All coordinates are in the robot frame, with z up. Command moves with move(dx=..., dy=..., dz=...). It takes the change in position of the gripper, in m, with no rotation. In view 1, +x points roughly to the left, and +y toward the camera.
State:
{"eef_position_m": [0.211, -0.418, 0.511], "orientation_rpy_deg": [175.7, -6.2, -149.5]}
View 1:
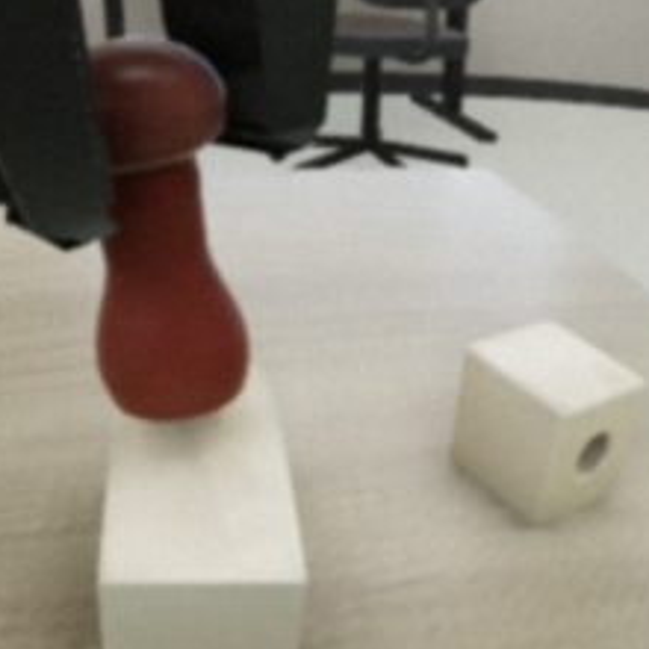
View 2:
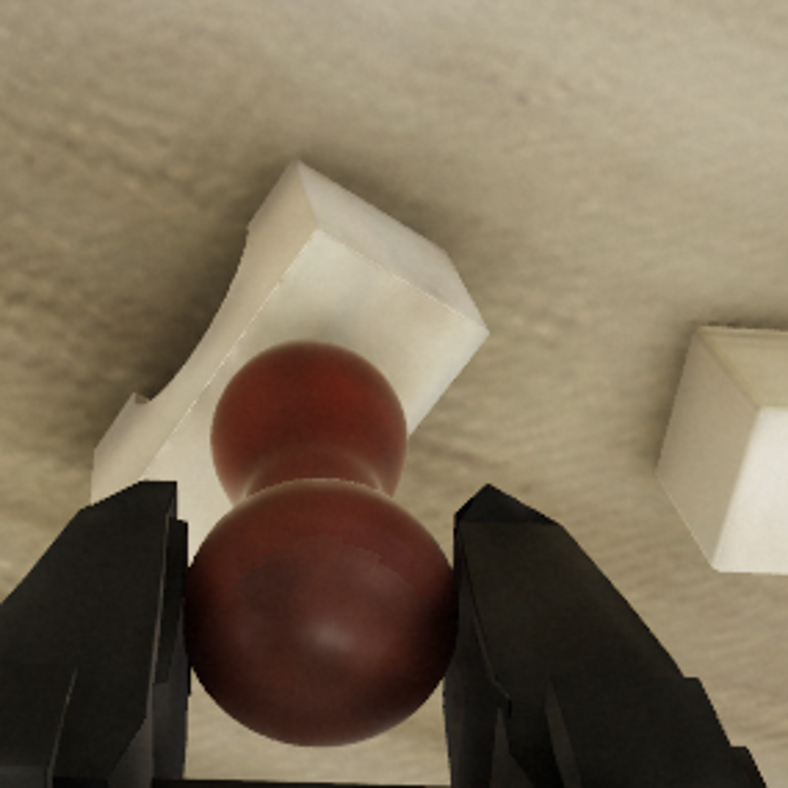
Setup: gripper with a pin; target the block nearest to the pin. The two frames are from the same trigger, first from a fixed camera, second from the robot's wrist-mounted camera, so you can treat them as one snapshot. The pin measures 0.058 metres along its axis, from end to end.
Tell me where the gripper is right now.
[0.211, -0.418, 0.511]

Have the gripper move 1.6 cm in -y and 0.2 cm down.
move(dx=0.000, dy=-0.016, dz=-0.002)

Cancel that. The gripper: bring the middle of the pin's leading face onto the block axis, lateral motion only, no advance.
move(dx=-0.003, dy=0.009, dz=0.000)

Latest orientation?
[175.7, -6.2, -149.5]
